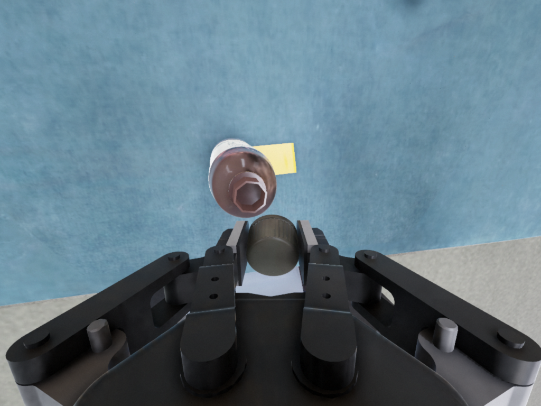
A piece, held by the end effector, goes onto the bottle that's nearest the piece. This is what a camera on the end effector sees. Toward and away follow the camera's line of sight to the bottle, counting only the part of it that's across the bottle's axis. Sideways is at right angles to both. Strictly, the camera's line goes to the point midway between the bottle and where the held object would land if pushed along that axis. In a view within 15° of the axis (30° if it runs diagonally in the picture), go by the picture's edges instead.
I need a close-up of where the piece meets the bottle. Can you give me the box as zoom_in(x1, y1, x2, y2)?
zoom_in(220, 170, 340, 290)
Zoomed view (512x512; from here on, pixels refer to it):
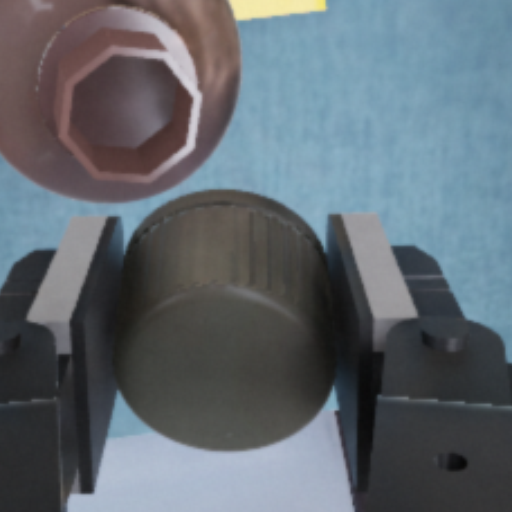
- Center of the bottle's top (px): (131, 116)
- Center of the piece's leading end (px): (225, 276)
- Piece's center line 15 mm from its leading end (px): (224, 351)
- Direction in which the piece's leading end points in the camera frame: [0.02, -0.55, 0.83]
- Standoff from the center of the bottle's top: 38.1 mm
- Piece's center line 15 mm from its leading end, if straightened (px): (251, 323)
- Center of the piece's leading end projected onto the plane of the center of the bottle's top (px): (178, 188)
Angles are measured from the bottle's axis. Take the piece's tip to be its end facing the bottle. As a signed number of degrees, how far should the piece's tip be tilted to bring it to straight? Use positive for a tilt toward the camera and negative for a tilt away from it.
-10°
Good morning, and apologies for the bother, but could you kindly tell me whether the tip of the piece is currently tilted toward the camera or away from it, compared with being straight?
Toward
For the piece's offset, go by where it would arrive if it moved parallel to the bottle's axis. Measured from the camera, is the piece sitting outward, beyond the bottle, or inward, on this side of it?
Outward
